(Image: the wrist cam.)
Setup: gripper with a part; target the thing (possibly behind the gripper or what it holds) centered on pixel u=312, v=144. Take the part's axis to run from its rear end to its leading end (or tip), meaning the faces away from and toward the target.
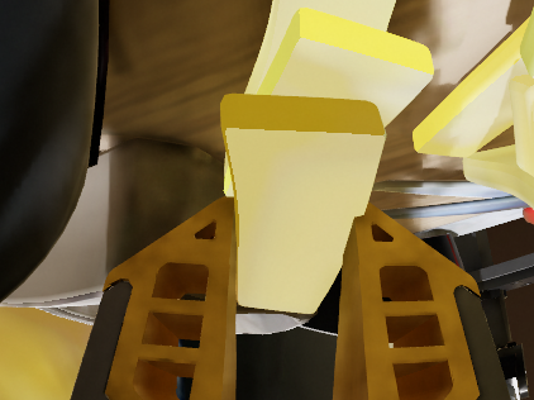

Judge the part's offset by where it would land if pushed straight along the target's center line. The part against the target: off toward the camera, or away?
away
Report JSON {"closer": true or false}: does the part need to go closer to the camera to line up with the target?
{"closer": true}
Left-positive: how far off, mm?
8 mm
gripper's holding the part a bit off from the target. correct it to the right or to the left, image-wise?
to the right
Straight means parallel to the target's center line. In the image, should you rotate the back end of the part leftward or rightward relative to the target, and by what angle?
Rightward, 3°
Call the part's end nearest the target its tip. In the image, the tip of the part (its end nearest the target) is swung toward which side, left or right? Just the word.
right
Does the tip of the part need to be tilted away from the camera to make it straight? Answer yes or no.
no
